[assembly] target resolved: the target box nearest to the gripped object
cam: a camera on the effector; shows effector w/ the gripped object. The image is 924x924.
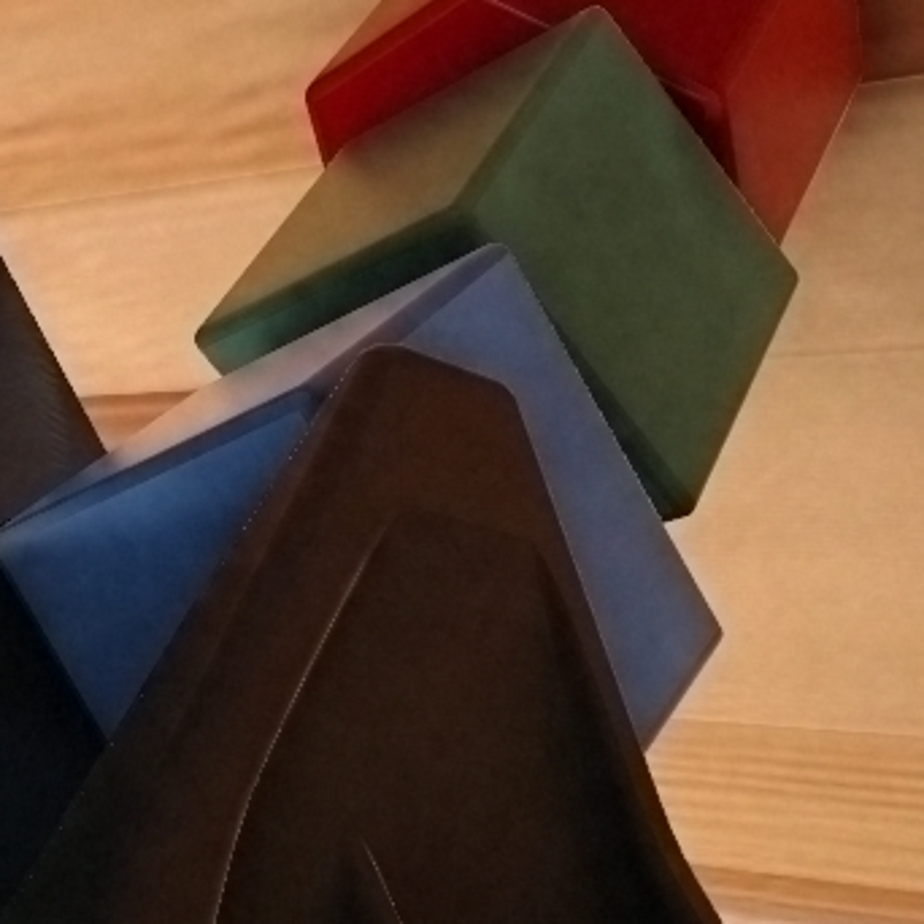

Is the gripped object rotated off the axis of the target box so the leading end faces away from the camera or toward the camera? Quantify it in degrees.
Away, 14°
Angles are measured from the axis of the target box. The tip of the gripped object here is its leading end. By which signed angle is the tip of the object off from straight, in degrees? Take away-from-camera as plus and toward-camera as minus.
+14°
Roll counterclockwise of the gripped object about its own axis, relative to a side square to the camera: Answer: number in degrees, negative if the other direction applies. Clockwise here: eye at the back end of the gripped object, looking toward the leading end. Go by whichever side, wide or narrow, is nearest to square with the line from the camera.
-19
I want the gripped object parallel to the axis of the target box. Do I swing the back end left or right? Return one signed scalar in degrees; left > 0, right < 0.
-9
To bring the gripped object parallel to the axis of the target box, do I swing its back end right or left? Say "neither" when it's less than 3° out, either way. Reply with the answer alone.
Right
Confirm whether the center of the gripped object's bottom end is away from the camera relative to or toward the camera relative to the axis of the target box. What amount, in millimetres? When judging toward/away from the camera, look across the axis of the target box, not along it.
Toward, 2.4 mm
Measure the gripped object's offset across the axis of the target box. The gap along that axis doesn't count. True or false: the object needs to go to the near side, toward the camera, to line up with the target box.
False
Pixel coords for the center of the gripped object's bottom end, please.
[450, 503]
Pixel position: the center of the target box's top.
[426, 426]
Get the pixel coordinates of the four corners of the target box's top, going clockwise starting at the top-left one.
[181, 340], [455, 206], [700, 521], [403, 604]
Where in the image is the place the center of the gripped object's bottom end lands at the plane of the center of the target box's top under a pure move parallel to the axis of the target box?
[489, 436]
